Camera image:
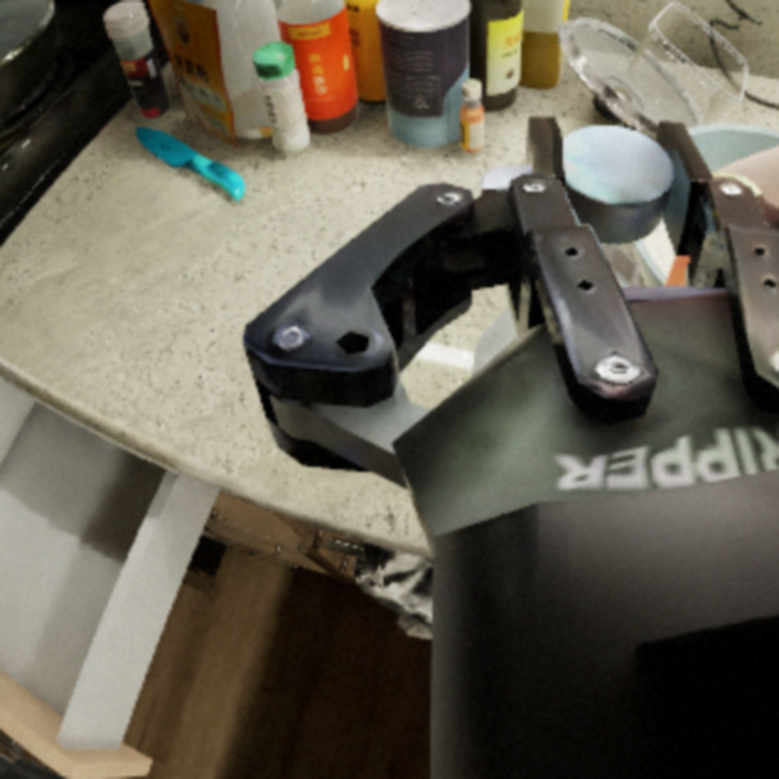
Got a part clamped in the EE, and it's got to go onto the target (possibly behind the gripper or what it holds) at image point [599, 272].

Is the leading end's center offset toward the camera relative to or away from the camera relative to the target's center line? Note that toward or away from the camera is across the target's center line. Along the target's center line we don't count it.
away
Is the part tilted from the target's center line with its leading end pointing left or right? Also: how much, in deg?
1° left
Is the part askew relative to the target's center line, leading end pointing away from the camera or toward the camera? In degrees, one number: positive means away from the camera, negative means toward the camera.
-1
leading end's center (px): [606, 201]
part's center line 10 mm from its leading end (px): [611, 173]
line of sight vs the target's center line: 39°
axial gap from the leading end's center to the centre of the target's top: 28 mm
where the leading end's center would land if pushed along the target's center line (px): [592, 266]
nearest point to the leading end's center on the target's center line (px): [613, 207]
